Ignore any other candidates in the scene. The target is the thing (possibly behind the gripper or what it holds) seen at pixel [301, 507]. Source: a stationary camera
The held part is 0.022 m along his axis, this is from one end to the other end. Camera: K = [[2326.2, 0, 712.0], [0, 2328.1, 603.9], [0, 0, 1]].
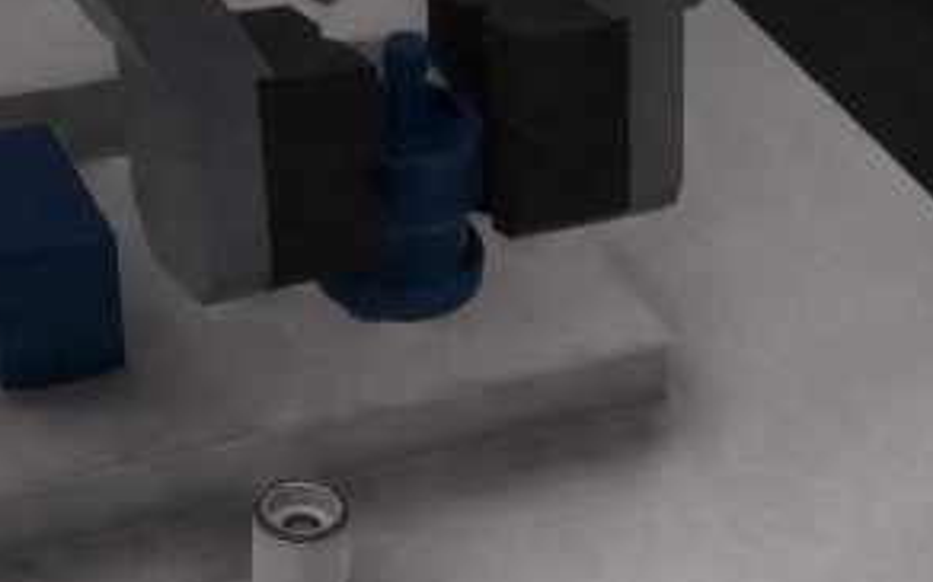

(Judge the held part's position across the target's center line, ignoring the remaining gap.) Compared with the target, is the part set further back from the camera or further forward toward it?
Further back

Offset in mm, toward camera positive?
-6.3 mm

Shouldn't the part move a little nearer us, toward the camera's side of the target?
Yes

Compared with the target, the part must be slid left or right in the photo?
Left

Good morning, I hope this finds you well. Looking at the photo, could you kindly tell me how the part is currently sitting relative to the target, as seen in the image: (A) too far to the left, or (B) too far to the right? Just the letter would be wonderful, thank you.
B

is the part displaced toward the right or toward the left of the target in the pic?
toward the right
